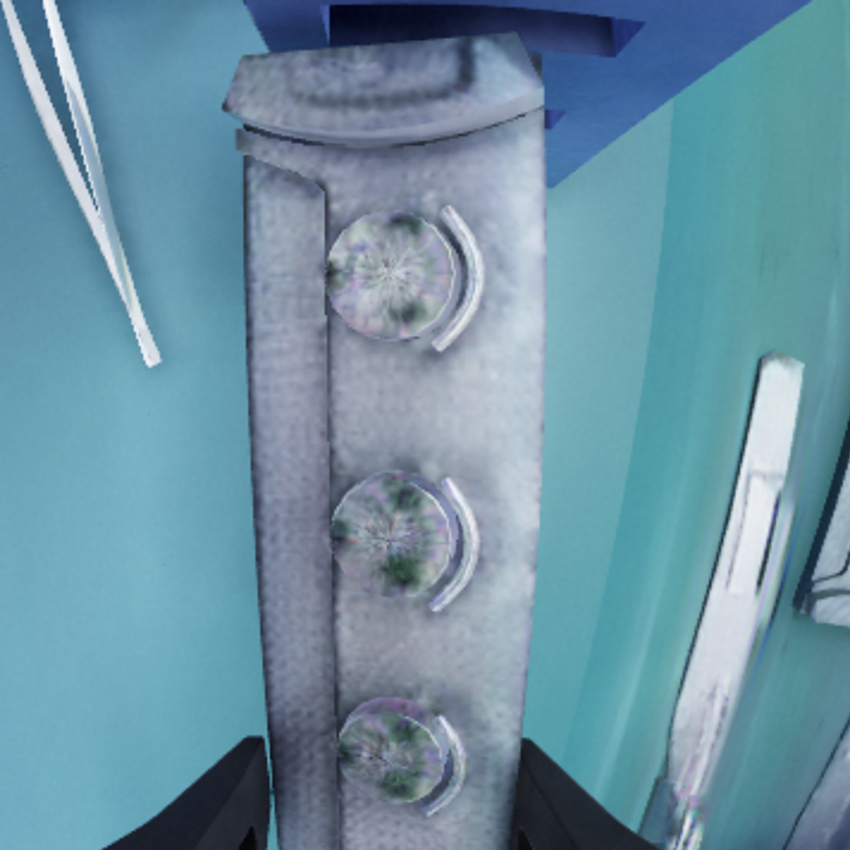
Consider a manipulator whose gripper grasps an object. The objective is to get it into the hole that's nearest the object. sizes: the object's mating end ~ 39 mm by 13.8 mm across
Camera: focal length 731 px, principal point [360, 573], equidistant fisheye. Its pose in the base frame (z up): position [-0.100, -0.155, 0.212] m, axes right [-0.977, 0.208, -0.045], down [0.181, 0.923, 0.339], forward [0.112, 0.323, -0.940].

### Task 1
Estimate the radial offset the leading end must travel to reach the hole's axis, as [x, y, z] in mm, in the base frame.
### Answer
[-12.0, 2.4, -0.3]
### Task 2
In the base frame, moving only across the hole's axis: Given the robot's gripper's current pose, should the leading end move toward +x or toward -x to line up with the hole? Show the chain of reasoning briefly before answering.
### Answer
Move to the right ≈ 12.2 mm, along [-0.98, 0.20, 0.06]
Move away from the viewer ≈ 1.0 mm, along [-0.06, 0.01, -1.00]
x: 12.2 × -0.98 + 1.0 × -0.06 = -12.0 mm
Answer: -x
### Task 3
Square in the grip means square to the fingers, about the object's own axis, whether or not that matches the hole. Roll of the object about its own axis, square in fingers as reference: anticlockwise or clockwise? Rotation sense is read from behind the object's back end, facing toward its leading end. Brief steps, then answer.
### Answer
Across its leading end, its midline runs from [242, 74] to [541, 52]
Square in the fingers, that would run from [233, 65] to [538, 62]
So it's rolled about 11° anticlockwise
Answer: anticlockwise
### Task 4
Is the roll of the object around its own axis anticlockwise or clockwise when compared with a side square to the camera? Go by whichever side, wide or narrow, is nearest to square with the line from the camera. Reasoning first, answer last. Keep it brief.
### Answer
Across its leading end, its midline runs from [242, 74] to [541, 52]
Square to the camera, that would run from [233, 65] to [538, 62]
So it's rolled about 11° anticlockwise
Answer: anticlockwise
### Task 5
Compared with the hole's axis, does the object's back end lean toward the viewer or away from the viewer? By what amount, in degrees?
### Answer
toward, 1°
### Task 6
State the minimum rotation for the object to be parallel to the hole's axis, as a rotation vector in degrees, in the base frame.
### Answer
[-1, 0, 0]
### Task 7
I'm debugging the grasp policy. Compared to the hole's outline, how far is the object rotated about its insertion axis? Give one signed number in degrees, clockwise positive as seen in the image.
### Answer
-11°
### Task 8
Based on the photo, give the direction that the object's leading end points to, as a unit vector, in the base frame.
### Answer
[-0.19, -0.98, -0.02]
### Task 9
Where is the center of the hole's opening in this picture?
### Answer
[480, 27]
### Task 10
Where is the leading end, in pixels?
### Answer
[385, 57]
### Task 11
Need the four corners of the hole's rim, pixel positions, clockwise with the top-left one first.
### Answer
[319, 5], [646, 22], [614, 58], [329, 46]
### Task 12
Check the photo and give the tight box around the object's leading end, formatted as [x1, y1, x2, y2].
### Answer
[238, 31, 541, 88]
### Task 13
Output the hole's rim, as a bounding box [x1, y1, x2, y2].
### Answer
[319, 5, 646, 58]
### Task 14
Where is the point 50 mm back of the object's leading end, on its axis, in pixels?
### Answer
[390, 434]
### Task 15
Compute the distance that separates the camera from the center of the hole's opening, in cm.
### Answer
10.3 cm
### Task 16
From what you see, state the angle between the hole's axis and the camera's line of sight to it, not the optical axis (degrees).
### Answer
67°
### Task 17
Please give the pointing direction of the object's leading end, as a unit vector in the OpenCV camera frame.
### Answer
[-0.01, -0.95, -0.32]
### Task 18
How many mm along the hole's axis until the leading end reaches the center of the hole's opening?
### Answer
4.9 mm
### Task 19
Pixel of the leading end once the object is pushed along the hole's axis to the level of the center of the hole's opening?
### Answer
[385, 24]
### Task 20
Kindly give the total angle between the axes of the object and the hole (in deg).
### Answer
1°
